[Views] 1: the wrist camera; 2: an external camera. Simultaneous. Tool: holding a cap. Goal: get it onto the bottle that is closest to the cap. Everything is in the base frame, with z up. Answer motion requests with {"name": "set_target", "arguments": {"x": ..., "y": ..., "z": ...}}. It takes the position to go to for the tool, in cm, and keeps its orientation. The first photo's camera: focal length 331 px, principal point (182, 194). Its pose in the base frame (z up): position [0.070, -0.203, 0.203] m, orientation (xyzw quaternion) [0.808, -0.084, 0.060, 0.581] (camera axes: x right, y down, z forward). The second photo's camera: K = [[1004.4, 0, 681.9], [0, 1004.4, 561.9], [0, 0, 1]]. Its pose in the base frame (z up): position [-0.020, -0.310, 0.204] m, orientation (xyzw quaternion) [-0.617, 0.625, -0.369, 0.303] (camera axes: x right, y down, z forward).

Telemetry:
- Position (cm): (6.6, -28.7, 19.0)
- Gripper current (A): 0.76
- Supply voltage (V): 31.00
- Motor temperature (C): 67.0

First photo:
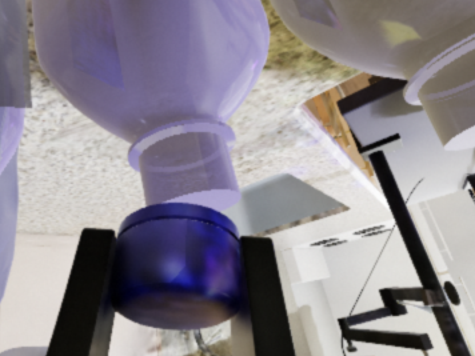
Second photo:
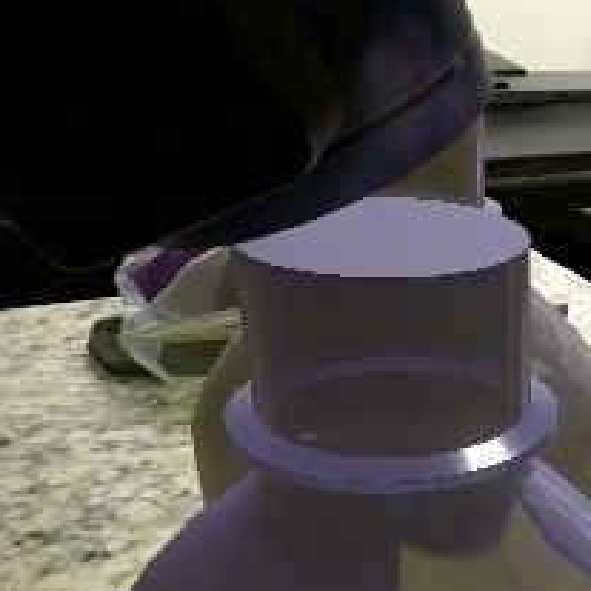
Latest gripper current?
0.76 A
